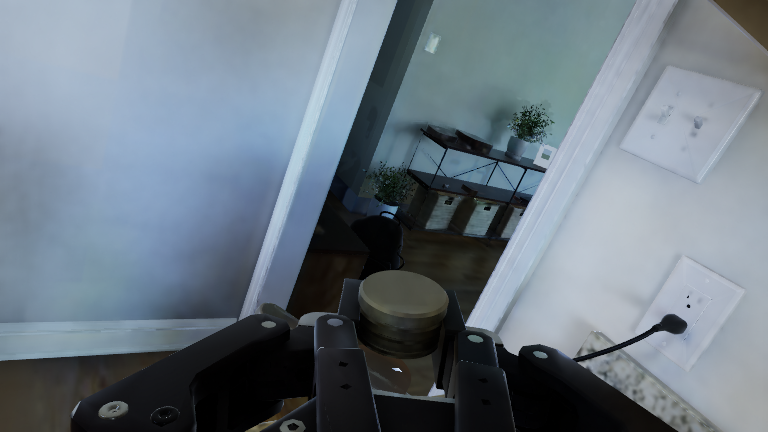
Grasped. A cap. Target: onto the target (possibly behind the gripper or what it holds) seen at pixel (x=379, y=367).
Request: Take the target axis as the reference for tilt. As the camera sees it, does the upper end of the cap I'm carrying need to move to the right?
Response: Yes

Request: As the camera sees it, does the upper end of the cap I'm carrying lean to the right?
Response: No
